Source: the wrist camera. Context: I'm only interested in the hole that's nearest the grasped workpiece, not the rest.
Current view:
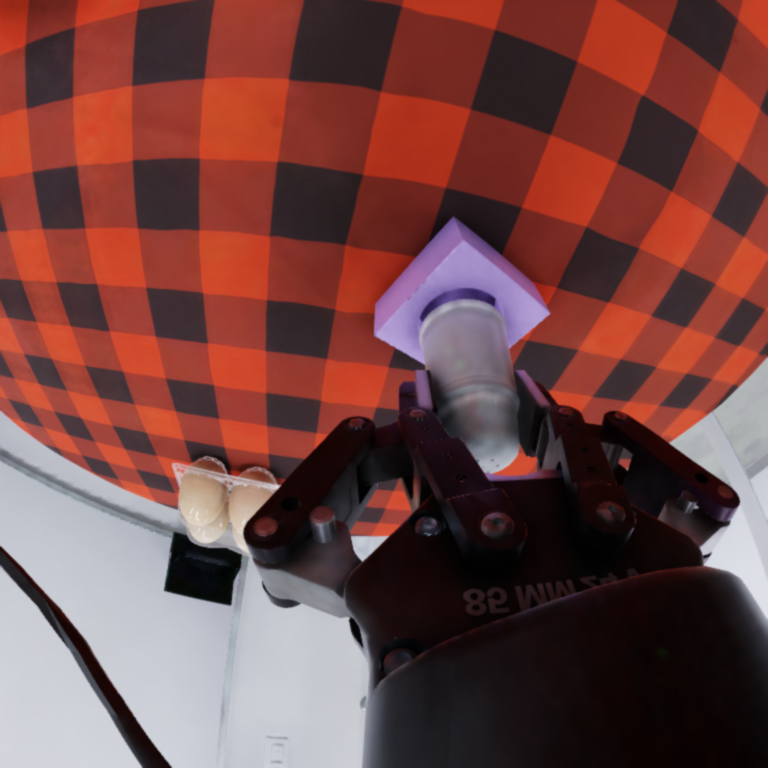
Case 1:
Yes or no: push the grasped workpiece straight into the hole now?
No. Swing the grasped workpiece's tail end 2° to the right and 4° toward the viewer, pivoting on its leading end. Then guide it straight in.

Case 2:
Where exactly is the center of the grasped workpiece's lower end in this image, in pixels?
(462, 333)

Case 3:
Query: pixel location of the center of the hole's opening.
(461, 325)

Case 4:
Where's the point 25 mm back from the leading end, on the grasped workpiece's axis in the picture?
(469, 371)

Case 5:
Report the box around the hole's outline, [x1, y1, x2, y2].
[418, 288, 504, 358]

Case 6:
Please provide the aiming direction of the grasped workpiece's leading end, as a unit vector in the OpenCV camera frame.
[0.02, -0.76, 0.64]

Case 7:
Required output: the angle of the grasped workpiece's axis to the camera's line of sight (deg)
43

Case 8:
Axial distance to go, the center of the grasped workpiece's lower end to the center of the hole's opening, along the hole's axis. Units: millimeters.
6 mm

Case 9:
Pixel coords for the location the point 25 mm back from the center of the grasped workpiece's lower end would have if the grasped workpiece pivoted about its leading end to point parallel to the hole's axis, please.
(470, 368)

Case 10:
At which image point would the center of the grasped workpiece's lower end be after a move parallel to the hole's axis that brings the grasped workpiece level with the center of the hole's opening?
(461, 326)
